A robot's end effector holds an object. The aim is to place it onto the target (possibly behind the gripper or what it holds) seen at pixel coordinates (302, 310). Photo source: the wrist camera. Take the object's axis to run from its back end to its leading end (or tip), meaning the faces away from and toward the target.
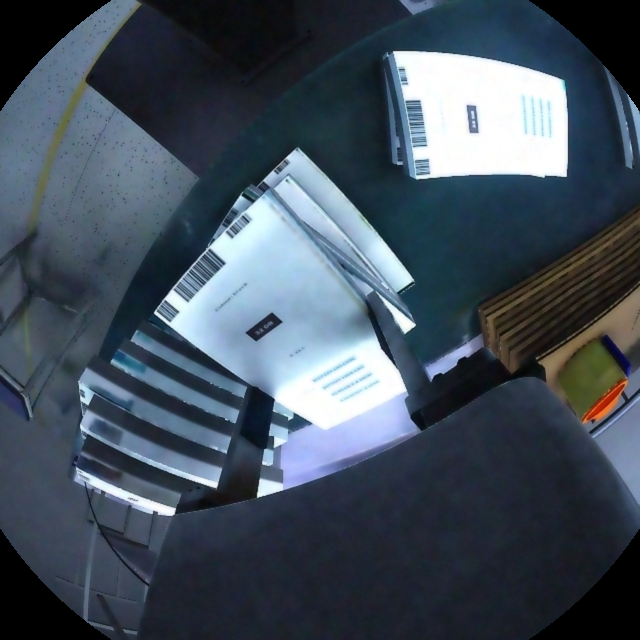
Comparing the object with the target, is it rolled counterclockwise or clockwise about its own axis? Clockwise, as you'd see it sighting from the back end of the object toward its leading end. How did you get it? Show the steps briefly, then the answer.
Across its leading end, its midline runs from (256,360) to (360,289)
Matched to the target, that would run from (266,365) to (351,280)
So it's rolled about 11° clockwise
Answer: Clockwise
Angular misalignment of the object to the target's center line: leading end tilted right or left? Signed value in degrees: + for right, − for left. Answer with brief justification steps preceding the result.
Leading end at (303,328)
20 mm back along its center line: (304,349)
If it were straight, that would be at (303,351)
The difference has a component of 0.5 px right
At about 1.74 px/mm, that's 0.5 / 1.74 = 0.3 mm
Its back end leans asin(0.3 / 20) = 1° that way, so its leading end points left
Answer: -1
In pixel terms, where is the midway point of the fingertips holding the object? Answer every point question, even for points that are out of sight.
(315,348)
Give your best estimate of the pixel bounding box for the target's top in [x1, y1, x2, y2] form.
[179, 190, 416, 382]
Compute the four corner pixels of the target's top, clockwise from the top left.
(242,190), (416,325), (339,382), (179,296)
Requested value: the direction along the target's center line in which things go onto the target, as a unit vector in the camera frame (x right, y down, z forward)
[-0.05, -0.64, 0.77]
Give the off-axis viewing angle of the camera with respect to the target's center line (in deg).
38
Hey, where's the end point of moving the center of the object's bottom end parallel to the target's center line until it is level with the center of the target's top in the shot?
(303,310)
